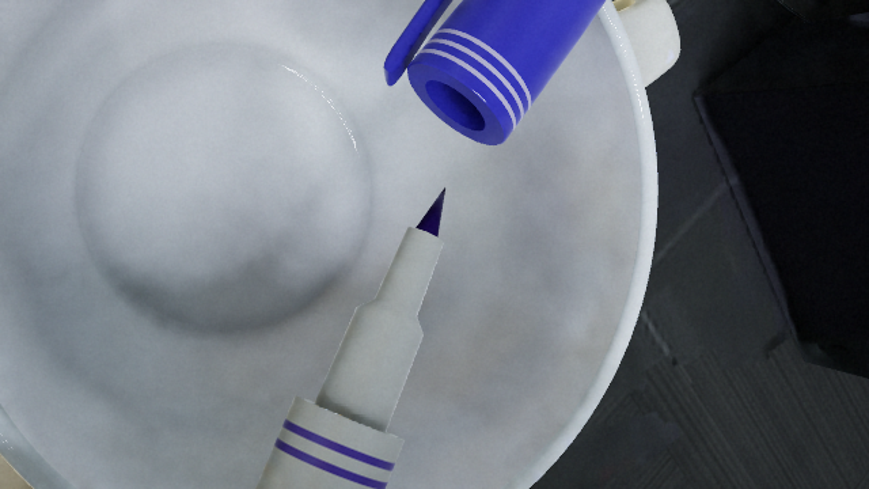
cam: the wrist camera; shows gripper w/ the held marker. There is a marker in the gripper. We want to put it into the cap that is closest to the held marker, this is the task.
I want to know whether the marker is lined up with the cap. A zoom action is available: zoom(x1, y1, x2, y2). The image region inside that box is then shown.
zoom(280, 0, 630, 350)
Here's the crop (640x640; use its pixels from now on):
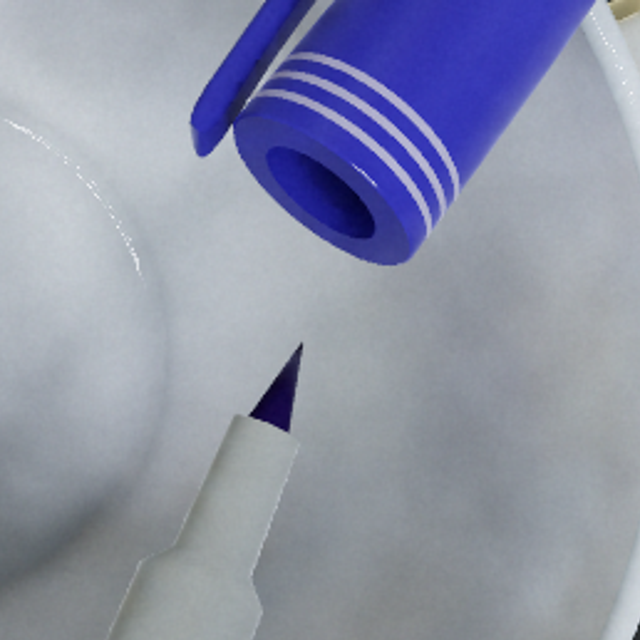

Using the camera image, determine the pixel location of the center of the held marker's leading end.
(304, 338)

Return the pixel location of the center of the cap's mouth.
(320, 193)

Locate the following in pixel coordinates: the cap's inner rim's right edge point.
(373, 235)

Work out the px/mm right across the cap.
12.3

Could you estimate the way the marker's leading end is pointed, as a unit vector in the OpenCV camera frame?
[0.37, -0.91, 0.20]

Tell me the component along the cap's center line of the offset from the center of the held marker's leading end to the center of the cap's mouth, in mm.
11 mm

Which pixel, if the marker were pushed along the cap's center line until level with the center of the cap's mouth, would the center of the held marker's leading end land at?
(386, 229)

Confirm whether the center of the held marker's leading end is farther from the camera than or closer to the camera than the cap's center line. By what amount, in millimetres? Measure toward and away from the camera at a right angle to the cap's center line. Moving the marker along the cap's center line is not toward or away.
Closer, 3 mm

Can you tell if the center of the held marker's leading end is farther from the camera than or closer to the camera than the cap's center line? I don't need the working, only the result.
Closer

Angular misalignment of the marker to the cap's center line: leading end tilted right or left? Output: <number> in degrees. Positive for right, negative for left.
-14

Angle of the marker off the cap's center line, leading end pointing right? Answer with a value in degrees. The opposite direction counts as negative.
-14
